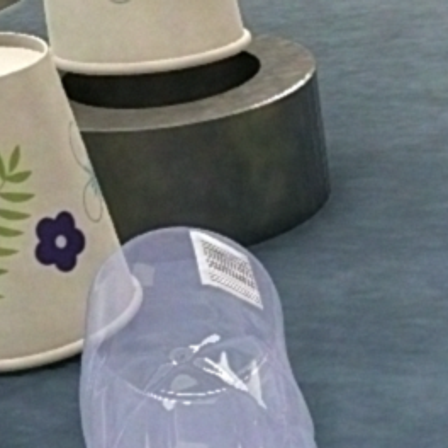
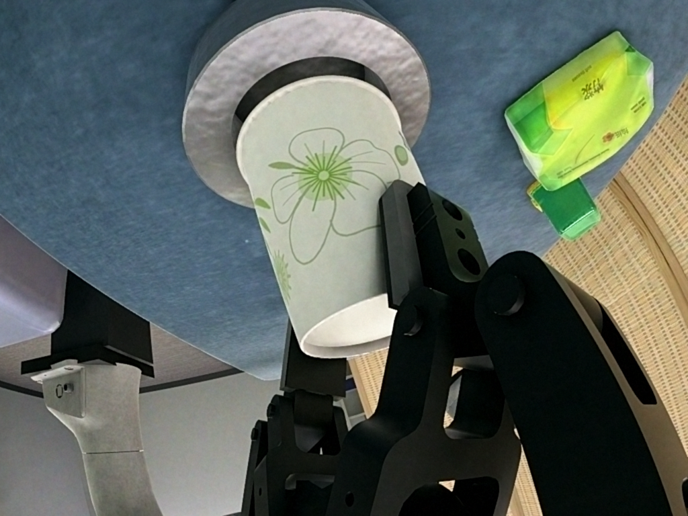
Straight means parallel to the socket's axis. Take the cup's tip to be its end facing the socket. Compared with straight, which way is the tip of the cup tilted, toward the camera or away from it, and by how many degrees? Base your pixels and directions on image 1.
Toward the camera, 4.0°

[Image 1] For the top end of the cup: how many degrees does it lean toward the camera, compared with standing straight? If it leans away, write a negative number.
-4.0°

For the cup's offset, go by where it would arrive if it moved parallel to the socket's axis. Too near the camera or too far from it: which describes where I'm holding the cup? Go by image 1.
Too near the camera.

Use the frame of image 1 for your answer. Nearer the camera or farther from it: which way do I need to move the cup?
Farther from it.

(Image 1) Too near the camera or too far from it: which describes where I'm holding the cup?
Too near the camera.

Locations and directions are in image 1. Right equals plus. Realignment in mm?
2 mm

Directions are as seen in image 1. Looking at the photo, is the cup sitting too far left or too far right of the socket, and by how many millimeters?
Too far left, 2 mm

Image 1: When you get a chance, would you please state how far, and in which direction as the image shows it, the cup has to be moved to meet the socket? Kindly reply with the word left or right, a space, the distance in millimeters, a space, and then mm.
right 2 mm
